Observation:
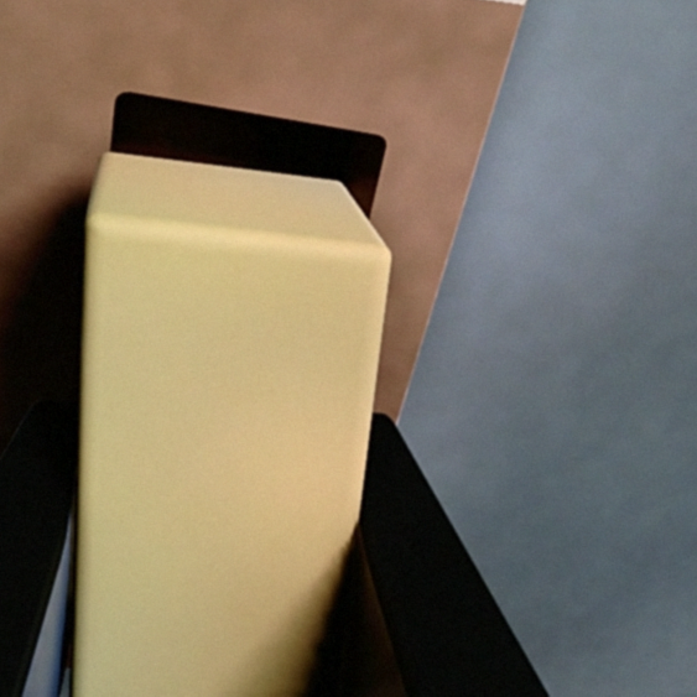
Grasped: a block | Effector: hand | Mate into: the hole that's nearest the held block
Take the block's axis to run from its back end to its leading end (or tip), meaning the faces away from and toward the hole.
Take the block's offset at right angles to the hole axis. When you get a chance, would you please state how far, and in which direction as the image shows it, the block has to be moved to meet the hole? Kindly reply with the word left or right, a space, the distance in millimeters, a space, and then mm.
right 1.5 mm
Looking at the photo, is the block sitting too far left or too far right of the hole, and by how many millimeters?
Too far left, 1.5 mm
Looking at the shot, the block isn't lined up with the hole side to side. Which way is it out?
Left
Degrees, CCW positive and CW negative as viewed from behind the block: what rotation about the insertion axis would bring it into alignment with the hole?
-3.2°
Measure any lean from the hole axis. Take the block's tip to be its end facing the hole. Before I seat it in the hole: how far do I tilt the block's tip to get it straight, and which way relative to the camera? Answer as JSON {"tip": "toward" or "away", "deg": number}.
{"tip": "toward", "deg": 13.0}
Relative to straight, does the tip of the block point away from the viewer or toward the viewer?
away
